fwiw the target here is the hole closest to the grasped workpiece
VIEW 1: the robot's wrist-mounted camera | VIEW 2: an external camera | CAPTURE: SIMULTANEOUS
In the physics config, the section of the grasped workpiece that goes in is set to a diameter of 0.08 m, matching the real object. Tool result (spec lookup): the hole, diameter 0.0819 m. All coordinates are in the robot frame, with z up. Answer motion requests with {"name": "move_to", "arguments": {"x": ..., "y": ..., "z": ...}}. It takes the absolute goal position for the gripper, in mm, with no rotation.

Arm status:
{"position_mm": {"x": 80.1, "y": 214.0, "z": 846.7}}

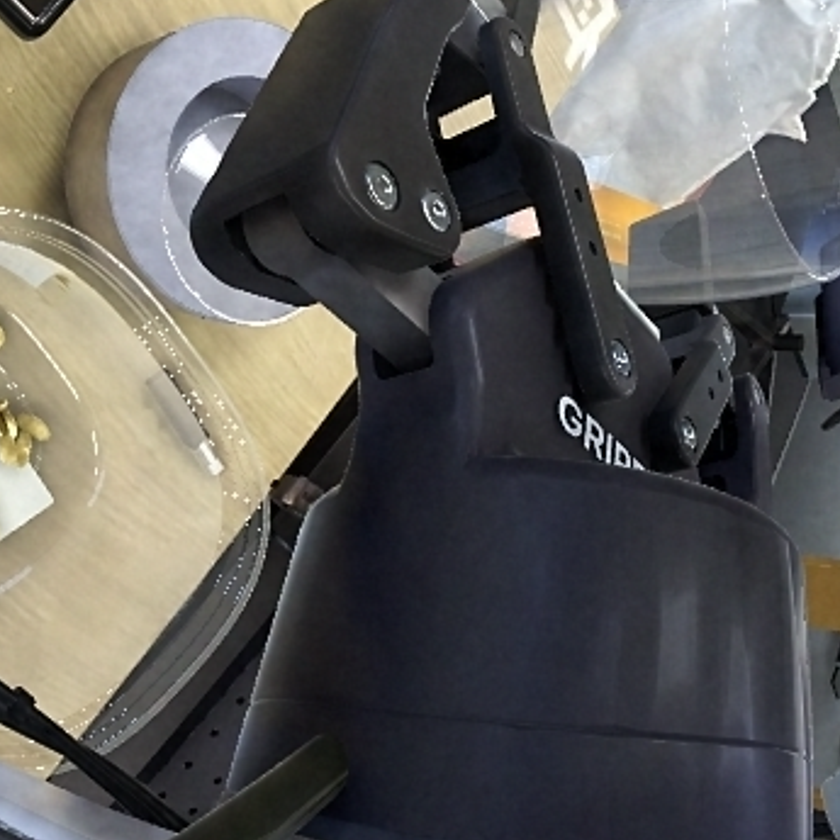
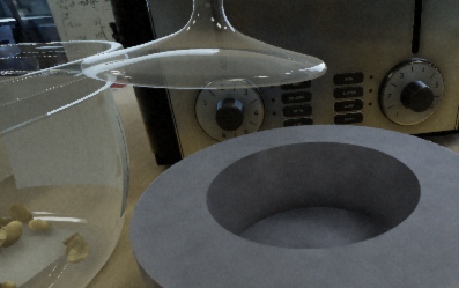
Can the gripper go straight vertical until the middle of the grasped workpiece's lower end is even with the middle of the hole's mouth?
{"name": "move_to", "arguments": {"x": 80.1, "y": 214.0, "z": 801.4}}
